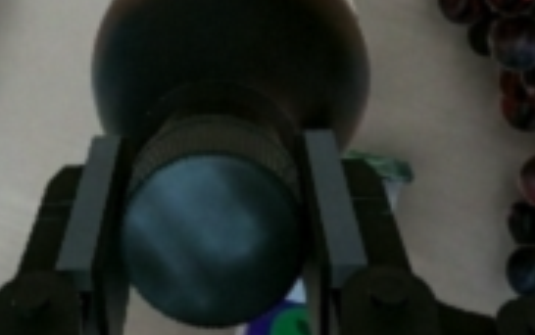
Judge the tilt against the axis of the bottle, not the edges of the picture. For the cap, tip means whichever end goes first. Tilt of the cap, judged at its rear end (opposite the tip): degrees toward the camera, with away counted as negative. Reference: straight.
9°
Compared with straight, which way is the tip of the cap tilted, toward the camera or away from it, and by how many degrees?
Away from the camera, 9°
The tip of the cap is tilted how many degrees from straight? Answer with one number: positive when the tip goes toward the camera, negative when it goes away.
-9°
